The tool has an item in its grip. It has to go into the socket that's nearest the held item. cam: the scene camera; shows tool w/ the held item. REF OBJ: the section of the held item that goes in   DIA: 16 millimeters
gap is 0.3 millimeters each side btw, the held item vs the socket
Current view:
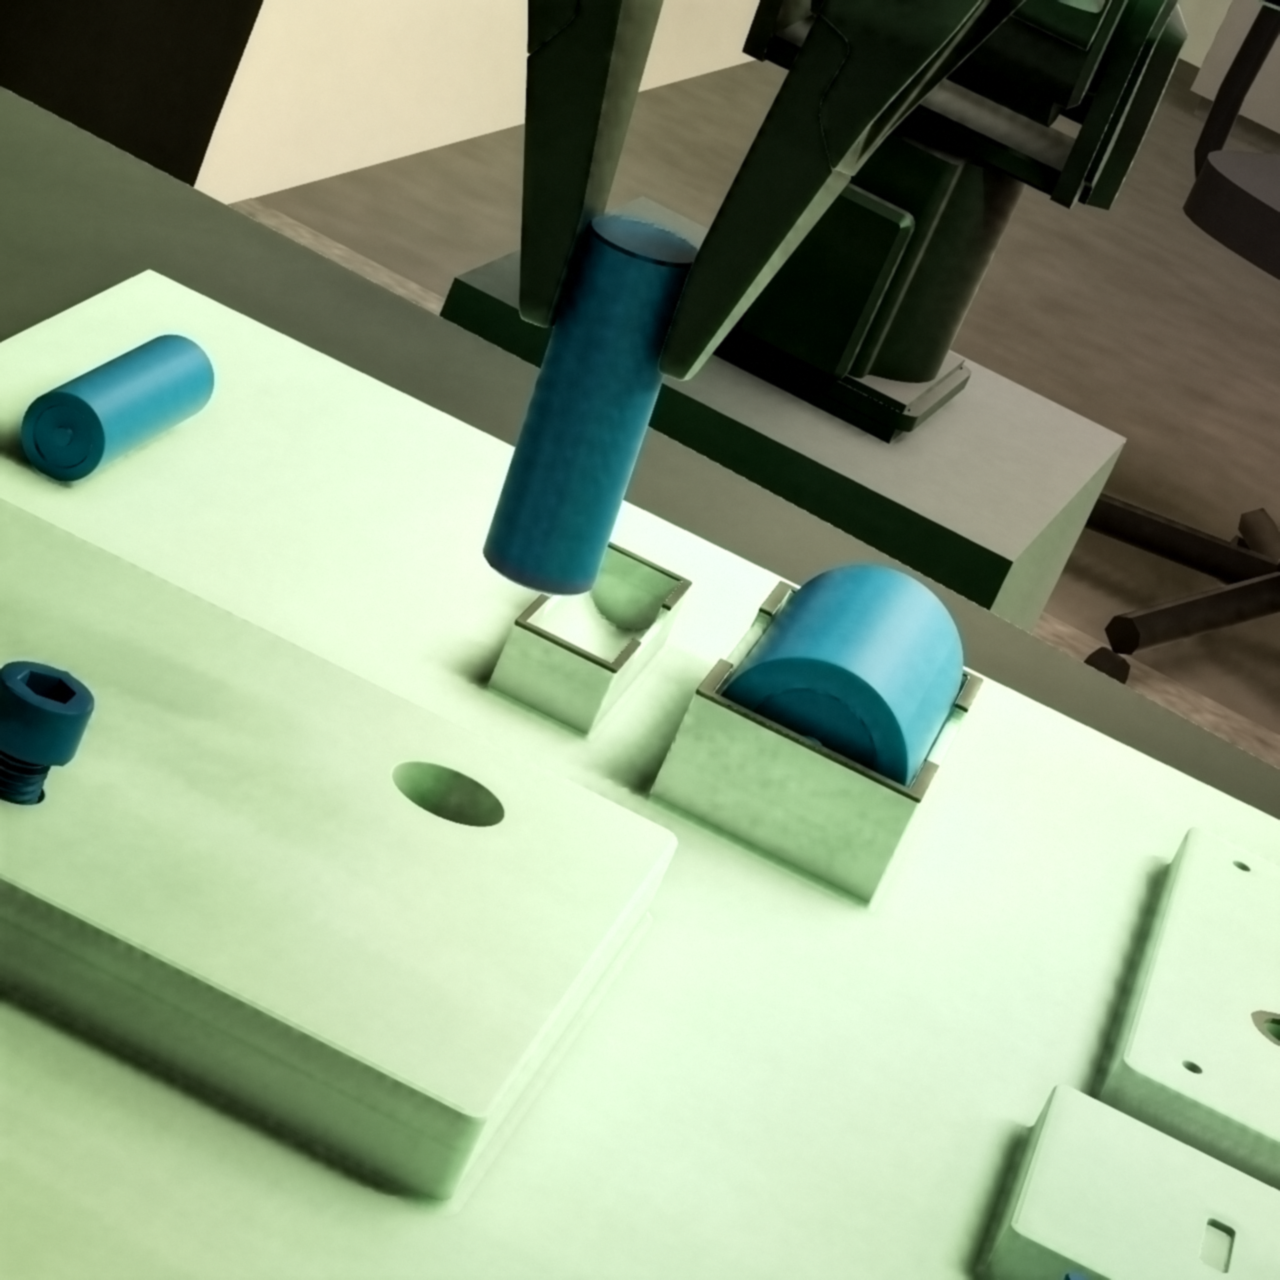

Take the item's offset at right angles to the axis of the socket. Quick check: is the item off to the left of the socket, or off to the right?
It's off to the left.
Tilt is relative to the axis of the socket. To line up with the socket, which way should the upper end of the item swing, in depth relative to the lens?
Away from the lens
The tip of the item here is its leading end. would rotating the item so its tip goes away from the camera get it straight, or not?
no
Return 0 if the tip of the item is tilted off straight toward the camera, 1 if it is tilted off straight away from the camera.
1
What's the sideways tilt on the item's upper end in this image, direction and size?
Left, 5°
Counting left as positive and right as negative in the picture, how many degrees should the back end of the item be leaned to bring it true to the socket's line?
-5°
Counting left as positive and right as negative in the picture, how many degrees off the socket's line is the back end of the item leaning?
5°
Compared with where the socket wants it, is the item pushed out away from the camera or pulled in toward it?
Pulled in
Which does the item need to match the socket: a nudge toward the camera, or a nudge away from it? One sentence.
It needs a nudge away from the camera.
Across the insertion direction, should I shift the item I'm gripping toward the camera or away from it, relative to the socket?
I should shift it away from the camera.
